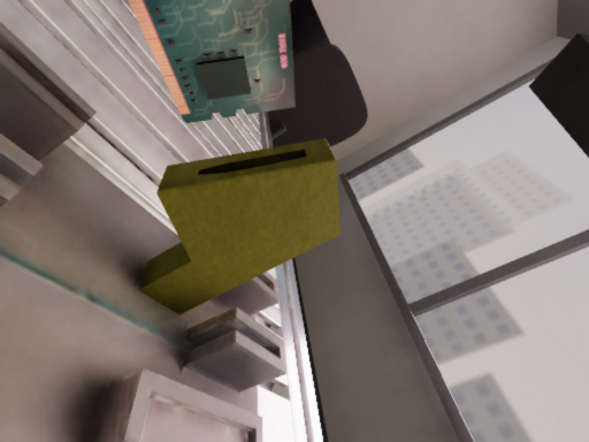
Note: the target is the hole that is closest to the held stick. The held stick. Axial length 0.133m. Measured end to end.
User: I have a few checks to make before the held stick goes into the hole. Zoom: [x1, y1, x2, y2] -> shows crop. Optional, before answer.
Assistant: [160, 0, 420, 260]
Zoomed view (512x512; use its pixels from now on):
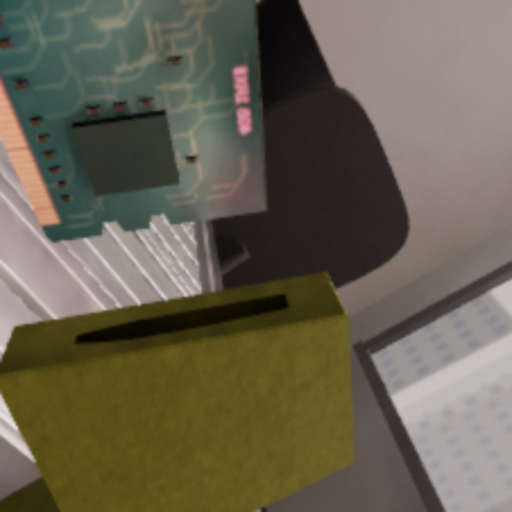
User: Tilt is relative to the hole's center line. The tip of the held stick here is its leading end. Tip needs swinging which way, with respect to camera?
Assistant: Toward the camera.
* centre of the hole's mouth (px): (182, 320)
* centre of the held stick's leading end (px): (158, 224)
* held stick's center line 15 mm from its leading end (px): (133, 121)
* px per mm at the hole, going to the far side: 3.1
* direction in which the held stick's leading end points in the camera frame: [0.05, 0.51, 0.86]
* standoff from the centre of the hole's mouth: 15.1 mm
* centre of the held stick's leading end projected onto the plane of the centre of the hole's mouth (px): (181, 318)
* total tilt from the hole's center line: 19.4°
